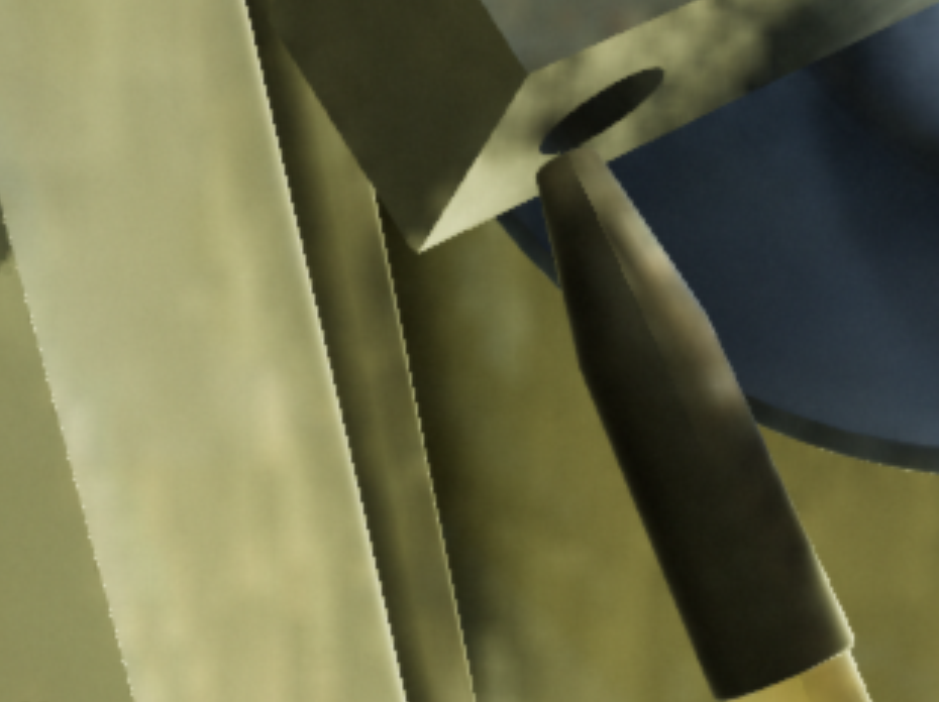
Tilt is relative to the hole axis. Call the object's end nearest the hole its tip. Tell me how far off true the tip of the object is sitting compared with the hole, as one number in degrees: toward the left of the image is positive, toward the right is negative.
-9°
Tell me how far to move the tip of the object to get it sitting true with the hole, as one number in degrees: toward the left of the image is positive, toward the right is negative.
9°
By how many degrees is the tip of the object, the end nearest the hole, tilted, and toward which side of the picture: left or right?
9° to the right
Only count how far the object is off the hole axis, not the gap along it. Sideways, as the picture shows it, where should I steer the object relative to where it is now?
Further right
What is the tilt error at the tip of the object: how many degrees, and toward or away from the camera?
2° away from the camera
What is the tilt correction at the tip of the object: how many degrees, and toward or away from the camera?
2° toward the camera
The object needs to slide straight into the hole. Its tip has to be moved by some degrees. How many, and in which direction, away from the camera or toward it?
2 degrees, toward the camera.
